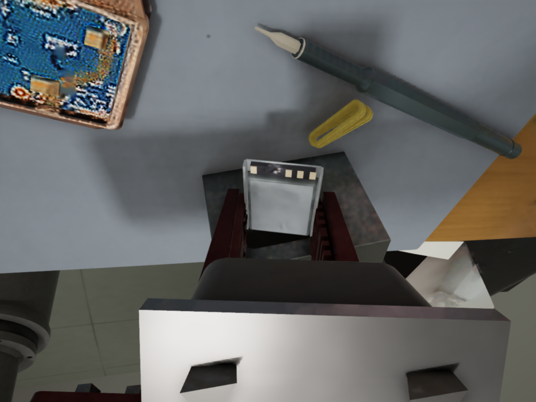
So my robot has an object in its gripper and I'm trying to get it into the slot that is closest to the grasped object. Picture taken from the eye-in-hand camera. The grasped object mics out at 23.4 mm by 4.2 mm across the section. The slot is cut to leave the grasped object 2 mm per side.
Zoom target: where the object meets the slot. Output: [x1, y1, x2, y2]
[210, 130, 370, 290]
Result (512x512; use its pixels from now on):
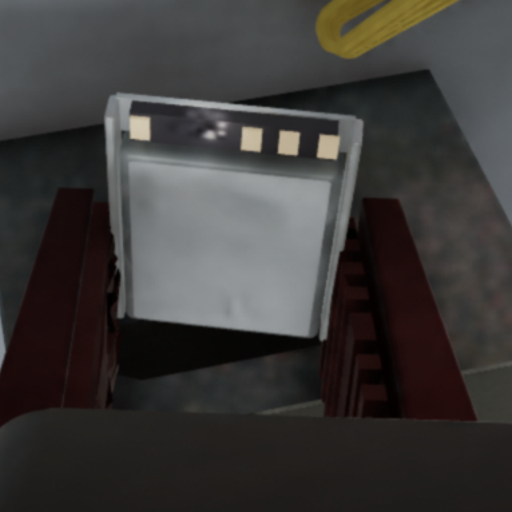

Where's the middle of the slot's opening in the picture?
[224, 333]

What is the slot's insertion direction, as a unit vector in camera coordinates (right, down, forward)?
[0.02, 0.65, 0.76]

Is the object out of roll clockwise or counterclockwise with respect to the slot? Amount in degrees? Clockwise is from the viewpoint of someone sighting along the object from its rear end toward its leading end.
19.9° clockwise

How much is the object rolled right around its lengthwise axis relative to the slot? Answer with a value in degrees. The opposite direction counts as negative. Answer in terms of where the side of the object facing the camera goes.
-19.9

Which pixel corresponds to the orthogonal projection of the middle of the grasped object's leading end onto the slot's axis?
[224, 294]

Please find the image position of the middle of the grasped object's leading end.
[222, 321]

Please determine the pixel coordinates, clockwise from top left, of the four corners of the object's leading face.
[119, 296], [329, 319], [327, 348], [114, 323]

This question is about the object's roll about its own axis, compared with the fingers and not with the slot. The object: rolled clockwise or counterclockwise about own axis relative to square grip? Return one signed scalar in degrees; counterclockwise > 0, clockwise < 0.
-6.2

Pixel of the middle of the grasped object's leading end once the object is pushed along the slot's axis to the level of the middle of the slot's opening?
[221, 360]

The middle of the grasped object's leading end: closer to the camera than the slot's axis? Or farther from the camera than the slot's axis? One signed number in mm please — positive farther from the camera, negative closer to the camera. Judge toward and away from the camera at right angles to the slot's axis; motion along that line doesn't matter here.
-3.8

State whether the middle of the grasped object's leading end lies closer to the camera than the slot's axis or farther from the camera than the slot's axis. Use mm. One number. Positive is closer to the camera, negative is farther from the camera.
3.8

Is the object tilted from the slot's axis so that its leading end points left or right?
left

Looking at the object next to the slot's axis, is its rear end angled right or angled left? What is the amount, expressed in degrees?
1.8° right
